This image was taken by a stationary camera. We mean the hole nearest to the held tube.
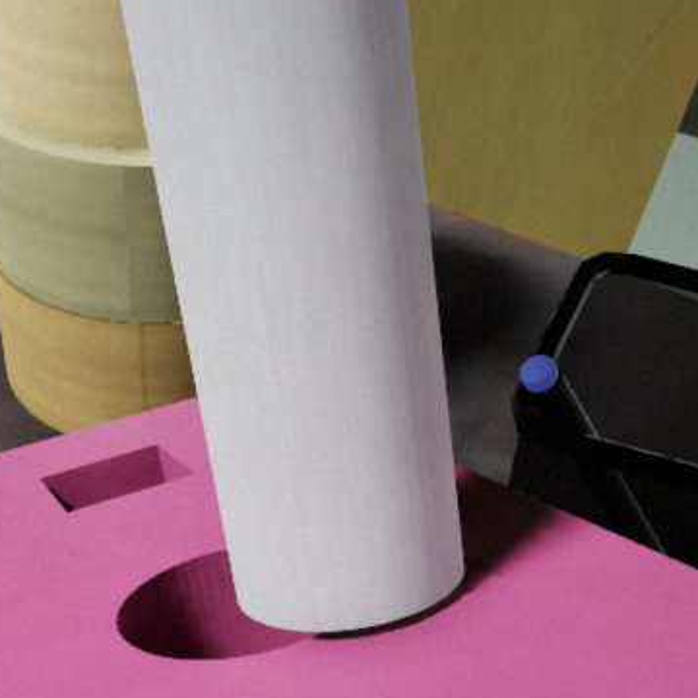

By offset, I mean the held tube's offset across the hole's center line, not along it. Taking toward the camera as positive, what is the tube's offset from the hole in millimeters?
3.2 mm
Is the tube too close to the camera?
Yes.
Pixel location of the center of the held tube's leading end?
(348, 579)
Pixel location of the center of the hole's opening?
(242, 595)
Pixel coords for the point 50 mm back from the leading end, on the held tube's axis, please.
(287, 168)
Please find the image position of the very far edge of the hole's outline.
(238, 546)
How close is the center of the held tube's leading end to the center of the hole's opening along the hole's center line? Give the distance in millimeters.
1.2 mm
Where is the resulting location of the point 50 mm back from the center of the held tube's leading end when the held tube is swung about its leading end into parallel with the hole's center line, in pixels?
(286, 168)
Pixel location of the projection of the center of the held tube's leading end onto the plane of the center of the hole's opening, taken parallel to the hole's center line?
(349, 587)
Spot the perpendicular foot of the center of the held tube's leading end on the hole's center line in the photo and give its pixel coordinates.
(240, 587)
